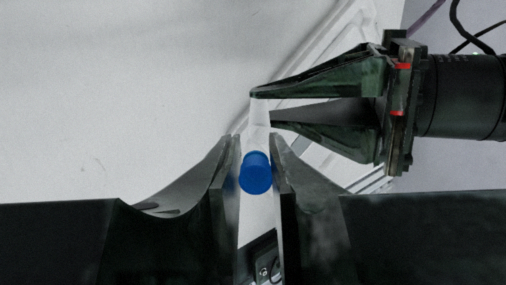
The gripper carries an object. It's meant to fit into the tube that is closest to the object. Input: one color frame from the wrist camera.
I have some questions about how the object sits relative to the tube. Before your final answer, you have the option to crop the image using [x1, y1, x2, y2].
[220, 110, 320, 210]
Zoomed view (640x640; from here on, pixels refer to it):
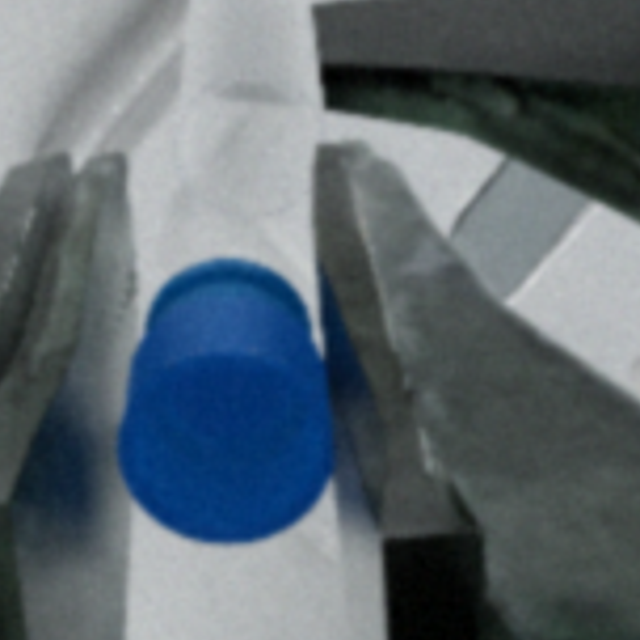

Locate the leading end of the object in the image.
(228, 325)

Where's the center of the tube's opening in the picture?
(251, 148)

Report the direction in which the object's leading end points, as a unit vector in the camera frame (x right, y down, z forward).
[0.01, -0.39, 0.92]

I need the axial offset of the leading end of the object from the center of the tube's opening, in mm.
28.7 mm

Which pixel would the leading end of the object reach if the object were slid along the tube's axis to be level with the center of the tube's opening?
(230, 172)

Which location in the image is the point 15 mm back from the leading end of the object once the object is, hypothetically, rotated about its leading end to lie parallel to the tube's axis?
(226, 430)

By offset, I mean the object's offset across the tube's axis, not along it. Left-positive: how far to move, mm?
-1.6 mm

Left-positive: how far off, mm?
1.6 mm

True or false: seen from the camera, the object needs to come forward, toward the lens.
True

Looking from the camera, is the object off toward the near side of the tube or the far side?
Far side
